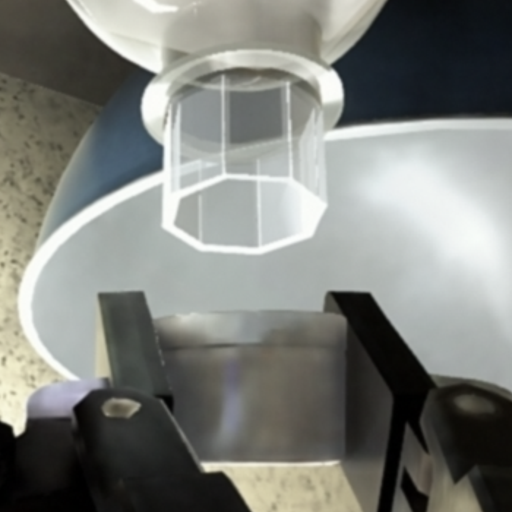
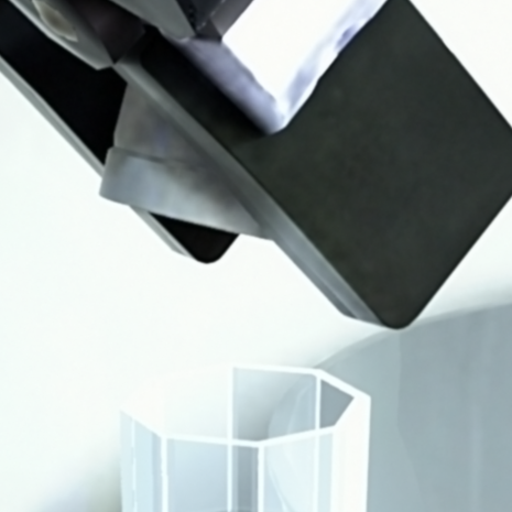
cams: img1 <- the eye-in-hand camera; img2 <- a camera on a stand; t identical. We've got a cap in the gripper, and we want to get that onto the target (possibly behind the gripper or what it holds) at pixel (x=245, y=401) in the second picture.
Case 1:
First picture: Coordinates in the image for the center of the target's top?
[242, 216]
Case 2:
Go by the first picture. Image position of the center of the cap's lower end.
[241, 321]
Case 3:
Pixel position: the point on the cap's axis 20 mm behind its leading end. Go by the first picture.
[244, 453]
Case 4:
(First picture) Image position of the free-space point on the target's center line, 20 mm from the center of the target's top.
[244, 332]
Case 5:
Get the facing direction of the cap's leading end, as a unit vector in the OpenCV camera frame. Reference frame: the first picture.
[-0.01, -1.00, 0.08]
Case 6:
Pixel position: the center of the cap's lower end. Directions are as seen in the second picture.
[250, 230]
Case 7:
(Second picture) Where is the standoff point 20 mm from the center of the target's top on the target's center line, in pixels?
[248, 211]
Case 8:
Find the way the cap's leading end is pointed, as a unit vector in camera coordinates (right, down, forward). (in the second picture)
[-0.21, 0.93, 0.29]
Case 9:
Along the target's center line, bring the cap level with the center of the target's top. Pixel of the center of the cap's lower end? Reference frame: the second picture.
[247, 402]
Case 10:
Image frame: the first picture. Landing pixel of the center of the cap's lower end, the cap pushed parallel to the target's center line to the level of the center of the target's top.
[240, 216]
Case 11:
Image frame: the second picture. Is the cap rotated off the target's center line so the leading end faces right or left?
left
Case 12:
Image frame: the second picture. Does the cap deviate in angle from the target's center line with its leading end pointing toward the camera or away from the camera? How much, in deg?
toward, 11.5 deg
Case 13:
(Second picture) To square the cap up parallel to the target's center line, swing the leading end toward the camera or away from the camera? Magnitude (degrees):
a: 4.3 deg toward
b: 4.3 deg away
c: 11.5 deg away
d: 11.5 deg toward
c
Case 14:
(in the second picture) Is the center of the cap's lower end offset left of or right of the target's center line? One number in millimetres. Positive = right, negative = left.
0.3
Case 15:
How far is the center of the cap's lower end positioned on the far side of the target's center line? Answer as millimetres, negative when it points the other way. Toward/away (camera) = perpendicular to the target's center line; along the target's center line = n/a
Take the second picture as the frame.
-0.2
